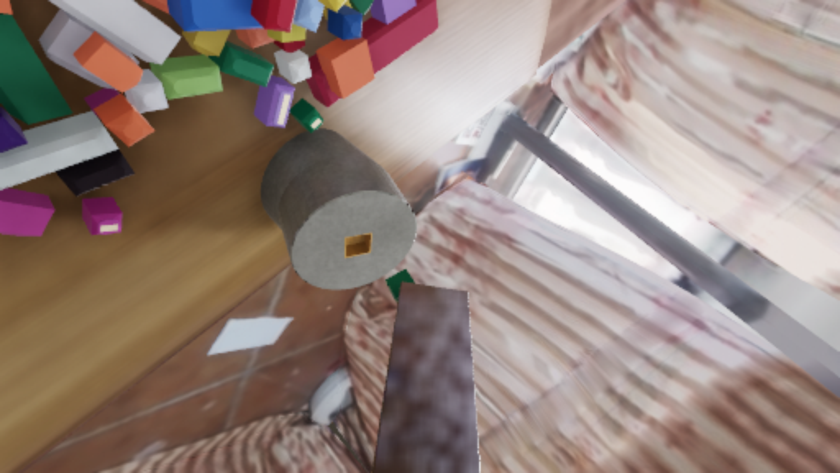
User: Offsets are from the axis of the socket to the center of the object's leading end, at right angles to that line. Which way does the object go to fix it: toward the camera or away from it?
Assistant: Away from the camera, 10.8 mm.
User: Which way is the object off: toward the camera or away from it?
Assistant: Toward the camera, 10.8 mm.
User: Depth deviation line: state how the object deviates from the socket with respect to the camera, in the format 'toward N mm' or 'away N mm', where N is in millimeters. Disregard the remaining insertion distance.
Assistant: toward 10.8 mm
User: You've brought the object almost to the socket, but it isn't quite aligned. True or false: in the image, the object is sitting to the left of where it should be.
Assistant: False
